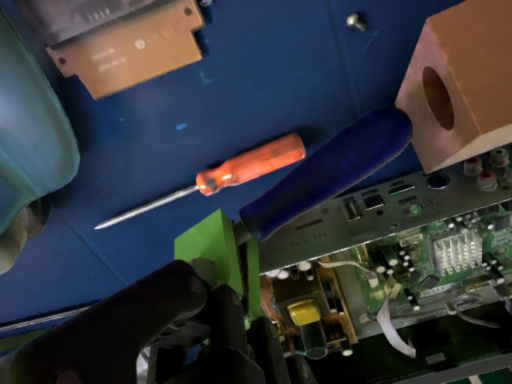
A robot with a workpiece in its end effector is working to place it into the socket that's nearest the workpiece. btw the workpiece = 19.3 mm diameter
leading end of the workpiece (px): [406, 117]
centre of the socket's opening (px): [437, 98]
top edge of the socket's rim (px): [425, 66]
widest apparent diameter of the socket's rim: 69 px
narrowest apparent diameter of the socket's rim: 22 px
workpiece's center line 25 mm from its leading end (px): [347, 158]
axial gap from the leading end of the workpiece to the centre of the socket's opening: 12.0 mm
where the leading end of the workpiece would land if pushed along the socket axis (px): [439, 103]
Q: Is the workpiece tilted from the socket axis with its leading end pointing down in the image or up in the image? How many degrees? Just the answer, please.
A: 13° up
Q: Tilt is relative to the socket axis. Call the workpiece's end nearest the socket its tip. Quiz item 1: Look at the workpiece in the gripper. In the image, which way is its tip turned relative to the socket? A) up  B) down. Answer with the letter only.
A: A
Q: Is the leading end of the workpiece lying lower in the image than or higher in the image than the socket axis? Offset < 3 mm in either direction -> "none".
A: none
